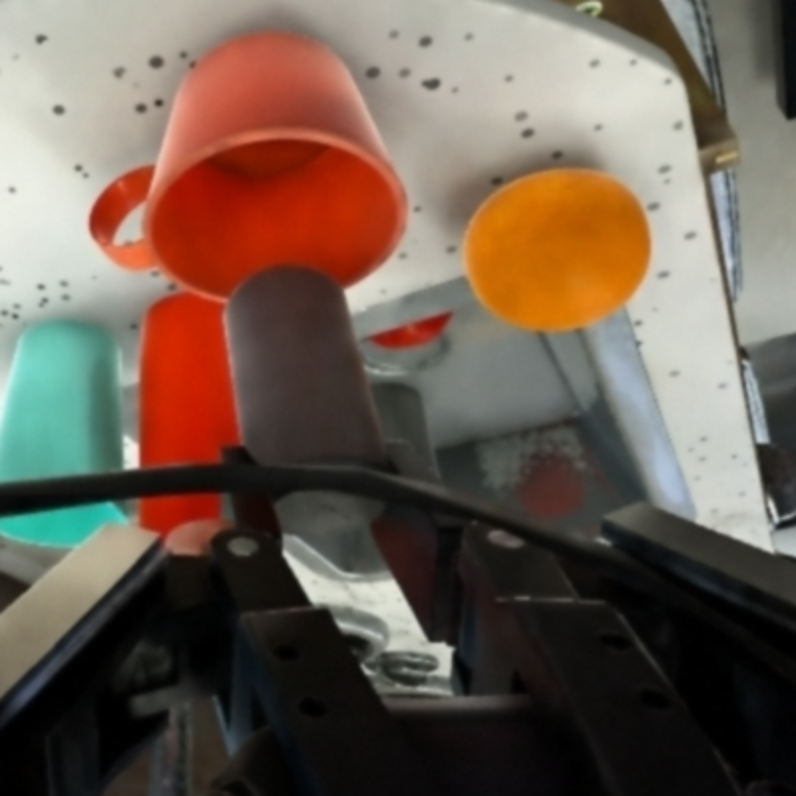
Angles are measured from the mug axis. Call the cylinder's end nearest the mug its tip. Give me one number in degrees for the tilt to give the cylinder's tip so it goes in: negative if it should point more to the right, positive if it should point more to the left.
-5°
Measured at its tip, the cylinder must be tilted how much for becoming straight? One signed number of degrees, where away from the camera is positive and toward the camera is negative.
-3°
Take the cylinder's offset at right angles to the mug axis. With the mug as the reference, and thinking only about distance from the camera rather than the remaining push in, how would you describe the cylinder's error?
Further from the camera than the target
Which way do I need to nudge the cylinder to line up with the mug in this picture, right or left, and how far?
Left, 1 mm
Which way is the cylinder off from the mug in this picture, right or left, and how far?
Right, 1 mm
